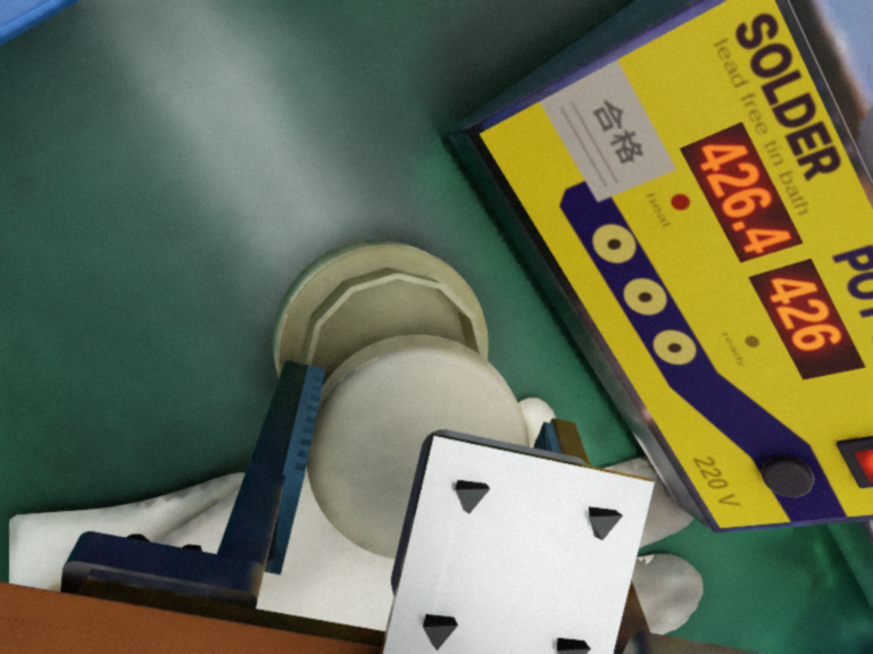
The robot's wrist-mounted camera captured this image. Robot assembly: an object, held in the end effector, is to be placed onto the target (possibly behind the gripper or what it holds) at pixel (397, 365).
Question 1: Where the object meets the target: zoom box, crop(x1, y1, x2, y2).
crop(80, 114, 620, 654)
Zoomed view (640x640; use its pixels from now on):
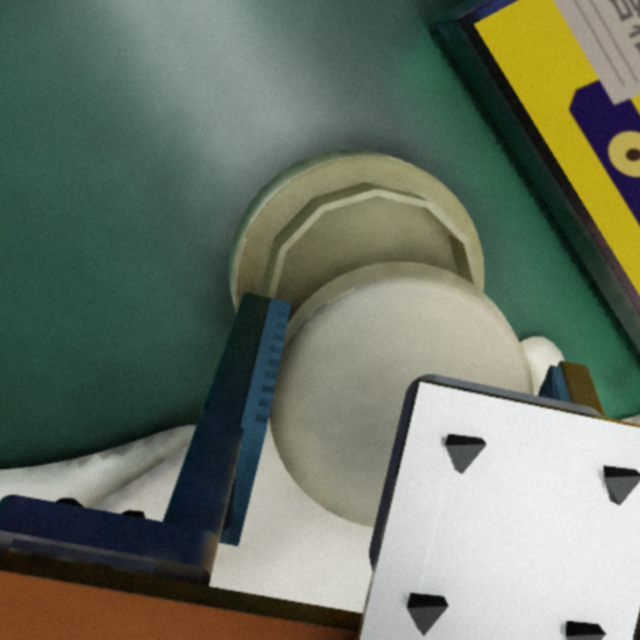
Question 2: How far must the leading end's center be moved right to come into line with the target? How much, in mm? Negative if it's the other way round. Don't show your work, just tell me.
-2.9
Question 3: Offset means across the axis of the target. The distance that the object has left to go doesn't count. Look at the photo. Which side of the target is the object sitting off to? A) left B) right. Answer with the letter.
B
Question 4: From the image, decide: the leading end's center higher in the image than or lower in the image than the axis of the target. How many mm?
17.0 mm lower
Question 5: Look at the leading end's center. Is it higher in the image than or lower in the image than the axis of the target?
Lower
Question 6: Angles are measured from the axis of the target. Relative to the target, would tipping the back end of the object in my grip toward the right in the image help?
Yes
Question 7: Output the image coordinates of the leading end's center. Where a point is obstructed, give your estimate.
[397, 383]
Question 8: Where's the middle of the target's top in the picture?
[377, 298]
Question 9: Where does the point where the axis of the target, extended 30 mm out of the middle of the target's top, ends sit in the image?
[410, 335]
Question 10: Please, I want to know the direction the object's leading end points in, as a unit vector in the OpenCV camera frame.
[-0.10, -0.19, 0.98]
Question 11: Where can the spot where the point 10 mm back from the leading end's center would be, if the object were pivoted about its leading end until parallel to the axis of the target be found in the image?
[408, 398]
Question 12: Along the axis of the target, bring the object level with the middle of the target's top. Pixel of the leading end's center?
[391, 374]
